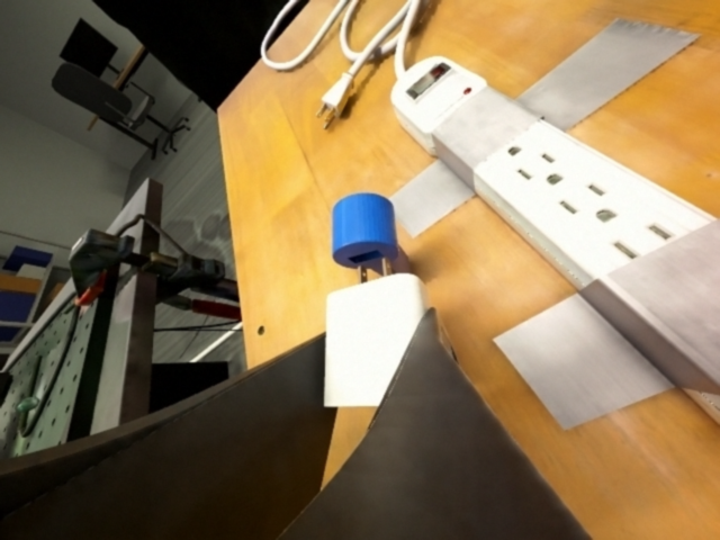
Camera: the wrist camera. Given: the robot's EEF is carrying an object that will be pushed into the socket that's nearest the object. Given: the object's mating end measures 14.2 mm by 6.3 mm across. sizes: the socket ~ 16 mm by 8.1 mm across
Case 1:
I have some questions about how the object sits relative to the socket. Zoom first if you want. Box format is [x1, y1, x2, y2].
[240, 240, 430, 430]
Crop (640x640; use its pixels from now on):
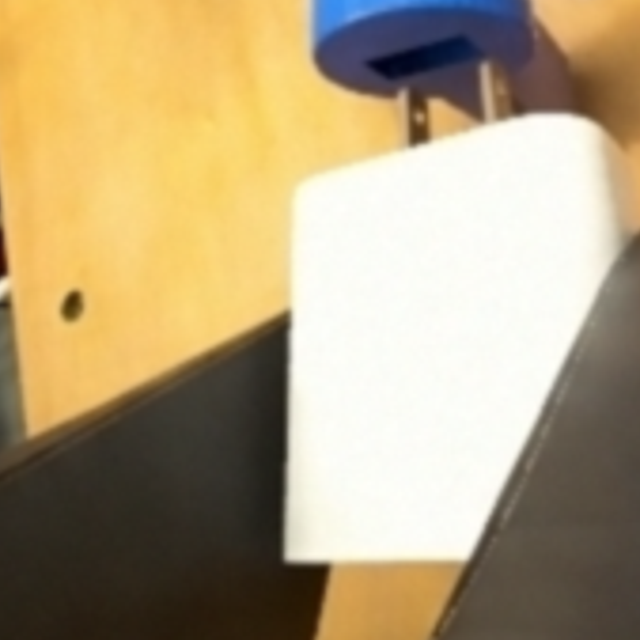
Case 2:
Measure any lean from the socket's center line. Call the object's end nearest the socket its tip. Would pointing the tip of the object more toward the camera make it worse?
No
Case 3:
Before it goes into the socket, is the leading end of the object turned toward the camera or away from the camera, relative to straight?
away
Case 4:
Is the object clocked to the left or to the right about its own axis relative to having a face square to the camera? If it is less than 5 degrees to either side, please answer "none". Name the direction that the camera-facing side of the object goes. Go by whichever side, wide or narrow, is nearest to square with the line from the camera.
Left
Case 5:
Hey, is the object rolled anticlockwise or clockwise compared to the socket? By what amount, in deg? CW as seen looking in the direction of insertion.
Anticlockwise, 2 degrees
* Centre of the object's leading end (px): (452, 78)
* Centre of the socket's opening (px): (424, 59)
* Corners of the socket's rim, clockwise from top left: (361, 62), (463, 34), (486, 55), (390, 80)
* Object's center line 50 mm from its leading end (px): (484, 471)
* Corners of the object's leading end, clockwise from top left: (397, 83), (488, 53), (507, 72), (419, 100)
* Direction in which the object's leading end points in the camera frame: [-0.04, -0.88, 0.48]
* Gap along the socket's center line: 3.3 mm
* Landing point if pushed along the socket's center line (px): (450, 56)
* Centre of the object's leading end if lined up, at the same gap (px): (425, 80)
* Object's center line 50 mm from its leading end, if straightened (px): (479, 471)
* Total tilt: 7 degrees
